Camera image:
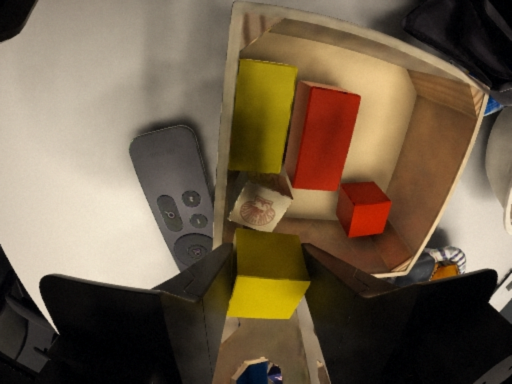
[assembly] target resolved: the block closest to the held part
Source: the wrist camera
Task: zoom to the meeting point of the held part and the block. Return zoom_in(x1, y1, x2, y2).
zoom_in(180, 130, 390, 340)
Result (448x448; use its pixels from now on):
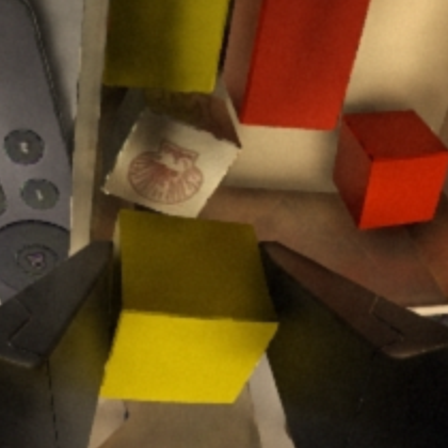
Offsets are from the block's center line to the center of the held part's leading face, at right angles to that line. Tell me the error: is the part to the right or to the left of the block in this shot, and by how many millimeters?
To the left, 2.2 millimeters
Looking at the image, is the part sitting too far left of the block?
Yes
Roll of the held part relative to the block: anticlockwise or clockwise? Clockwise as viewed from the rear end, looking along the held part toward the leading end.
anticlockwise
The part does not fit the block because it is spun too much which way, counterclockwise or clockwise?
counterclockwise
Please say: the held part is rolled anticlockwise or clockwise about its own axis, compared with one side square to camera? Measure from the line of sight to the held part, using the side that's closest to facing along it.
clockwise
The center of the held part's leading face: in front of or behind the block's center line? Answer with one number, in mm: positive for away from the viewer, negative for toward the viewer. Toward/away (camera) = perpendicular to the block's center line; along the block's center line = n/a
1.9
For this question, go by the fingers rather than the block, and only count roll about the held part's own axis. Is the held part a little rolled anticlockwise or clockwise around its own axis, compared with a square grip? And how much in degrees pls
clockwise, 10.6°
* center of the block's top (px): (170, 170)
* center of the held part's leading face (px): (172, 264)
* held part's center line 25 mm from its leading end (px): (184, 355)
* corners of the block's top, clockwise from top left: (144, 106), (244, 147), (192, 224), (98, 191)
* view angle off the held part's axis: 45.8°
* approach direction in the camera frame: [-0.06, -0.51, 0.86]
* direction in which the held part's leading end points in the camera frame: [-0.07, -0.52, 0.85]
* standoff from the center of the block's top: 33.7 mm
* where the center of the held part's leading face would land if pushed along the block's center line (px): (162, 177)
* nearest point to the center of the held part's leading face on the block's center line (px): (181, 257)
